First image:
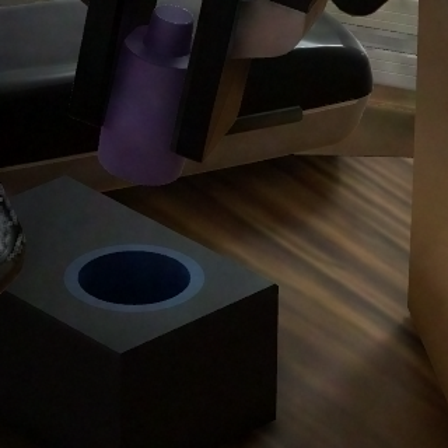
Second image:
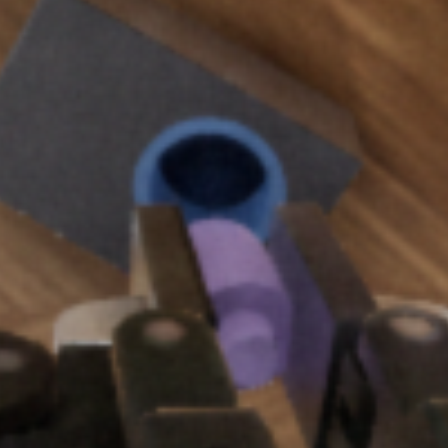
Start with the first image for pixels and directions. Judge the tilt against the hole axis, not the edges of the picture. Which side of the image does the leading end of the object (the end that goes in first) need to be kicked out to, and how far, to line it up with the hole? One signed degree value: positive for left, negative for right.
-11°
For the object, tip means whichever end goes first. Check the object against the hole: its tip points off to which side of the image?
Left
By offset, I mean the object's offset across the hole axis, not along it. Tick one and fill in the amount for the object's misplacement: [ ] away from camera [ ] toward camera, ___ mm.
Toward camera, 3.1 mm
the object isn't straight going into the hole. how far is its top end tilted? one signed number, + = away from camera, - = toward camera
-3°
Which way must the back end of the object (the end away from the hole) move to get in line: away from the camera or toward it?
Away from the camera
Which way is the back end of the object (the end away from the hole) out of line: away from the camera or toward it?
Toward it
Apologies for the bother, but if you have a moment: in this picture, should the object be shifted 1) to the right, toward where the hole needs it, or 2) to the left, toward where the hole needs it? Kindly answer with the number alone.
2
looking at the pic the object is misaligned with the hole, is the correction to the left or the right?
to the left
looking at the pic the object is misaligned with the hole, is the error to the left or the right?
to the right
